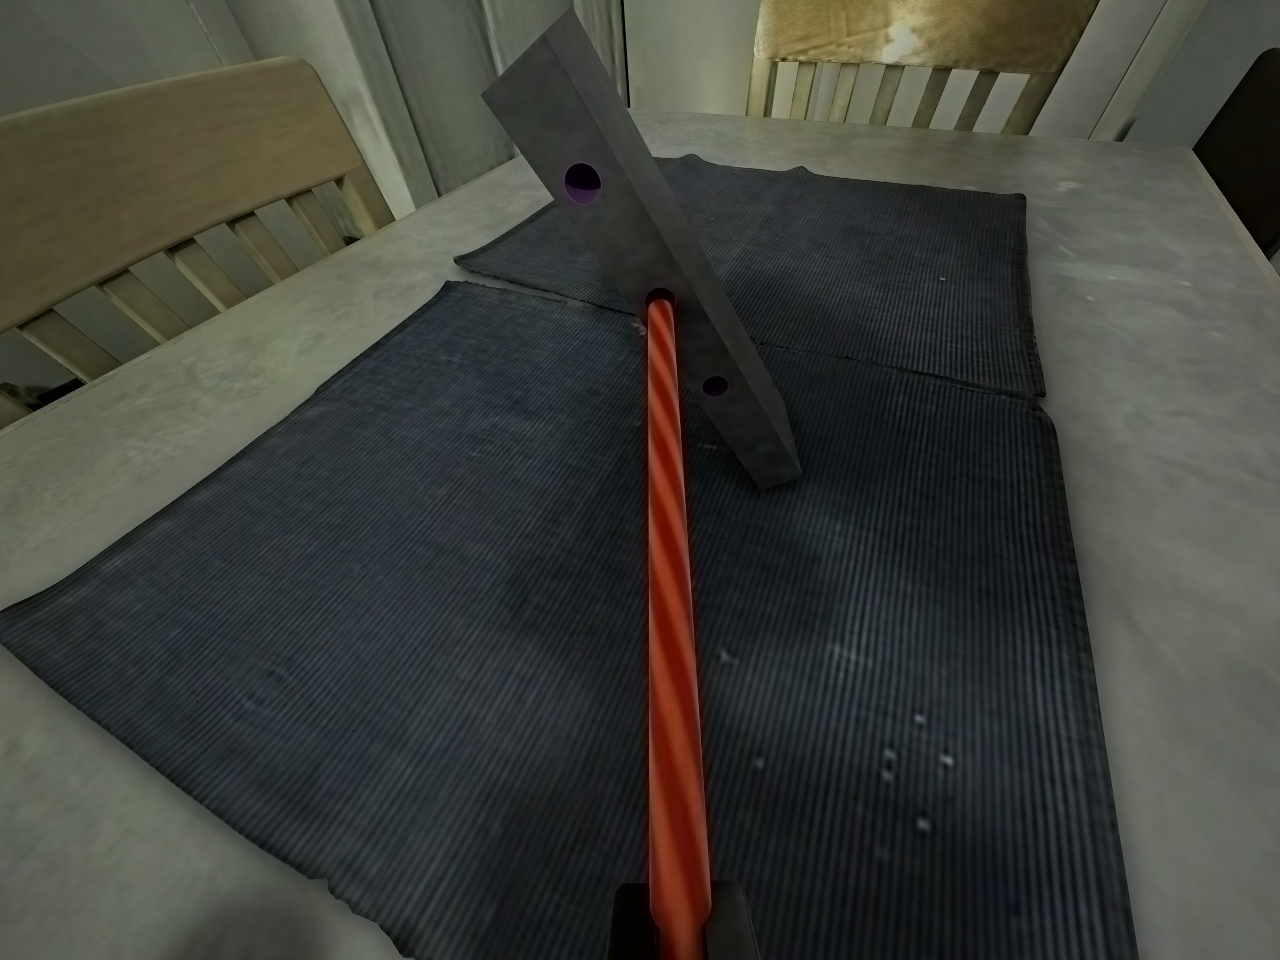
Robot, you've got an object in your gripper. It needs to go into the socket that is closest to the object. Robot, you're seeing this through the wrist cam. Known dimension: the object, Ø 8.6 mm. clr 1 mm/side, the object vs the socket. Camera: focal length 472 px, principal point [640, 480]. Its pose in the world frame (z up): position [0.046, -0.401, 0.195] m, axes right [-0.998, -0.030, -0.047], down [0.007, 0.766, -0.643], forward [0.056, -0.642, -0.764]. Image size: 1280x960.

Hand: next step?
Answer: Move the object 2 mm towards the camera. Then slide it straight in.
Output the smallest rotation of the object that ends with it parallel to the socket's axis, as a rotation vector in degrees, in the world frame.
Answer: [0, 0, -1]
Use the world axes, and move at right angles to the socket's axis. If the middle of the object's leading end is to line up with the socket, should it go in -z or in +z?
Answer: +z
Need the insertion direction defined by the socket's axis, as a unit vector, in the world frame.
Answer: [0.00, -1.00, 0.00]
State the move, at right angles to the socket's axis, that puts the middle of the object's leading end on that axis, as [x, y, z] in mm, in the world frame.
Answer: [0.1, 0.0, 2.2]
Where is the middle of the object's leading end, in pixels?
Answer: [660, 309]
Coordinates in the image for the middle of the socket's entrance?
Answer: [660, 302]
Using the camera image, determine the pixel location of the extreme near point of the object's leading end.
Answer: [660, 298]
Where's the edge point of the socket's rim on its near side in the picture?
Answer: [660, 287]
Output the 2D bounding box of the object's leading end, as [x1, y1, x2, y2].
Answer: [648, 298, 672, 320]
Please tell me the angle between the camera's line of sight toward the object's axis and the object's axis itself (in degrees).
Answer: 30
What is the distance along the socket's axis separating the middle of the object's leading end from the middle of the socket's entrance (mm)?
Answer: 1
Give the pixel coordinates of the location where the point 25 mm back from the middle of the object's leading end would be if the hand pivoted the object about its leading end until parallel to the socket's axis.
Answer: [660, 351]
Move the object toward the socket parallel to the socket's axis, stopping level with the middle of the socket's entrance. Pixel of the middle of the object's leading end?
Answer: [660, 307]
